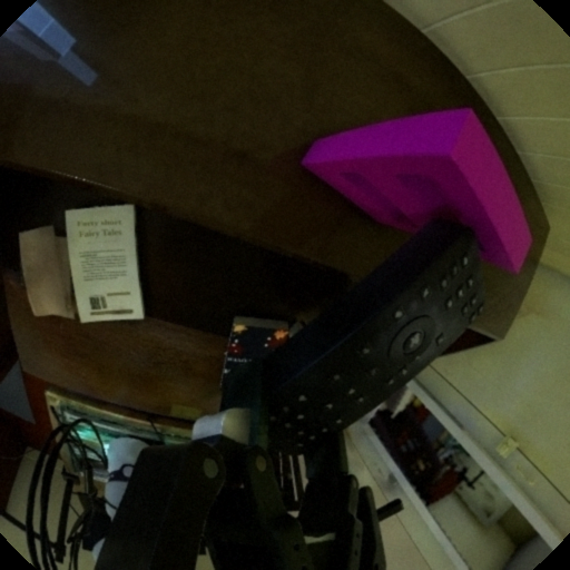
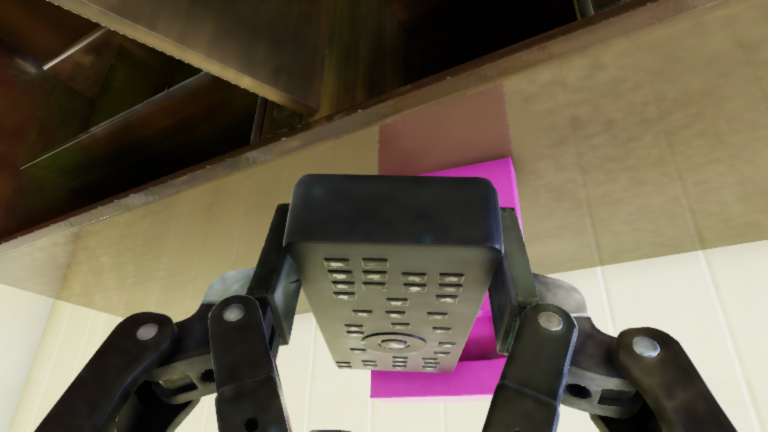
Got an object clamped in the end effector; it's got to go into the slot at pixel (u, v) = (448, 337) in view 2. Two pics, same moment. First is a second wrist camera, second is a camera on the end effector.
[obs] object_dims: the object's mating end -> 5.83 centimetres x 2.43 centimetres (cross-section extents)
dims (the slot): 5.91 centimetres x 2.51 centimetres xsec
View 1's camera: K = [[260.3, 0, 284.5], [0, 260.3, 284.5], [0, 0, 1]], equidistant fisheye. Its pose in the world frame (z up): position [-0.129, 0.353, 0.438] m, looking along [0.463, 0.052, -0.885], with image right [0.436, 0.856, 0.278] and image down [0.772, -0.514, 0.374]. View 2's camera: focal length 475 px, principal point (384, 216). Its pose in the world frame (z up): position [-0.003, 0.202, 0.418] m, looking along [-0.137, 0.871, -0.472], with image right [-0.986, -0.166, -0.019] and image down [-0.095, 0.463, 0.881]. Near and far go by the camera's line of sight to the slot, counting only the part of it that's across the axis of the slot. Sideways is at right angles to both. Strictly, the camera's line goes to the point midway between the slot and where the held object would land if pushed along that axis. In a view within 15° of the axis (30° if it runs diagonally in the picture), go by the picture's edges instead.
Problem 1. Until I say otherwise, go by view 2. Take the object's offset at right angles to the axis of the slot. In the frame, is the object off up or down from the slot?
down
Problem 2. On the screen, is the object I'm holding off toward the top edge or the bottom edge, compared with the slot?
bottom
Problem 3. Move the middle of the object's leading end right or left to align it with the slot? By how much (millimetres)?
right, 25.3 mm
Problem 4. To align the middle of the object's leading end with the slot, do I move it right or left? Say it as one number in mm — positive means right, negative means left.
+25.3
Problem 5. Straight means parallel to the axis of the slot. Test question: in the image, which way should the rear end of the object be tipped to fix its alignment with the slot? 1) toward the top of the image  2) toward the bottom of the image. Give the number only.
2
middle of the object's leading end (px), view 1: (467, 262)
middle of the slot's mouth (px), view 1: (445, 214)
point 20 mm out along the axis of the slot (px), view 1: (426, 250)
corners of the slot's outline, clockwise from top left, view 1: (391, 173), (433, 175), (487, 253), (452, 239)
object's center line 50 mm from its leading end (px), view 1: (398, 328)
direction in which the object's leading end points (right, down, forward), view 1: [0.77, -0.63, -0.08]
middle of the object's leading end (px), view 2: (395, 349)
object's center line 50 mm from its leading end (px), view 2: (394, 315)
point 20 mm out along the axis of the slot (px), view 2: (437, 327)
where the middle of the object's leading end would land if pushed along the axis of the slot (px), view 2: (402, 353)
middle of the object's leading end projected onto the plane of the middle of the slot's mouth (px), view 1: (475, 245)
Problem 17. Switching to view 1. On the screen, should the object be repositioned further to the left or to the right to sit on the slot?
It should be repositioned further to the left.
